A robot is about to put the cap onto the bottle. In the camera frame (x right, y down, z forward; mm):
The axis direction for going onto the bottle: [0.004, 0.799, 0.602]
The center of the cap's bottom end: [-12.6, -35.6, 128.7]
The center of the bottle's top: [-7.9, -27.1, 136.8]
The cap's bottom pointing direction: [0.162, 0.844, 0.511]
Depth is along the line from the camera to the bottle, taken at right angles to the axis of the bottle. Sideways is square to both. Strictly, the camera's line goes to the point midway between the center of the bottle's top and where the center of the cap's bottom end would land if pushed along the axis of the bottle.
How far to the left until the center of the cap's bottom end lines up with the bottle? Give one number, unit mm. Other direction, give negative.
-5

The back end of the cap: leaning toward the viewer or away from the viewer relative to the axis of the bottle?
away

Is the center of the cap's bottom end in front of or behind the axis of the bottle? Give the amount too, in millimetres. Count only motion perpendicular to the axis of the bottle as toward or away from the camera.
1 mm in front

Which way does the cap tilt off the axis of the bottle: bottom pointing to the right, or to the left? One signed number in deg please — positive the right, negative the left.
8.5
